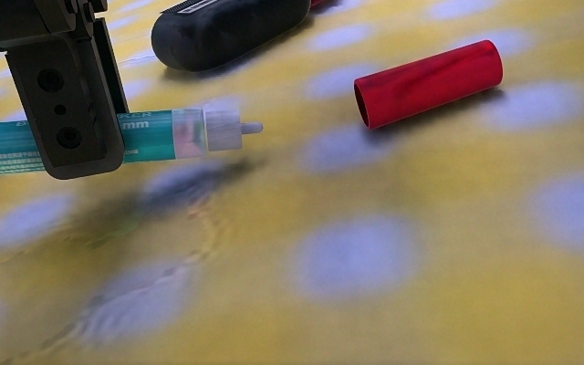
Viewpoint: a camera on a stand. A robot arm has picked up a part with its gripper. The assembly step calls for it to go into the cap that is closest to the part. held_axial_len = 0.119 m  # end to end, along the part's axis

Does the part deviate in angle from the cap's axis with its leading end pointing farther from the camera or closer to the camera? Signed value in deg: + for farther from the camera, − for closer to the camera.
5

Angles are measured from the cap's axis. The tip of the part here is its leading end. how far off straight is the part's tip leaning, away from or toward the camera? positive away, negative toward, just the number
+5°

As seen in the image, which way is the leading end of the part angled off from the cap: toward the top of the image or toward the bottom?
bottom

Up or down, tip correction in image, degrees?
Up 13°

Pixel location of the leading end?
[263, 127]

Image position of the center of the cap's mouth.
[361, 105]

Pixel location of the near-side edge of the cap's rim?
[365, 104]

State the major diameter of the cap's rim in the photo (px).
45 px

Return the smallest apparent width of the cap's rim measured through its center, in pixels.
7 px

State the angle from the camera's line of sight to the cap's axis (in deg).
81°

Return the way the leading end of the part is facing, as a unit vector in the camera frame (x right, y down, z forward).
[0.99, -0.09, 0.12]

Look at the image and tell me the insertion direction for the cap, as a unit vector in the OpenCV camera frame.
[0.95, -0.31, 0.02]

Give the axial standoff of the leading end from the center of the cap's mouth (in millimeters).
30.6 mm

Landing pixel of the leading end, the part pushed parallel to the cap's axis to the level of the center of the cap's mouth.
[357, 96]

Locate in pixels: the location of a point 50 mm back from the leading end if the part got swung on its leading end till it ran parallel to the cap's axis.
[109, 177]
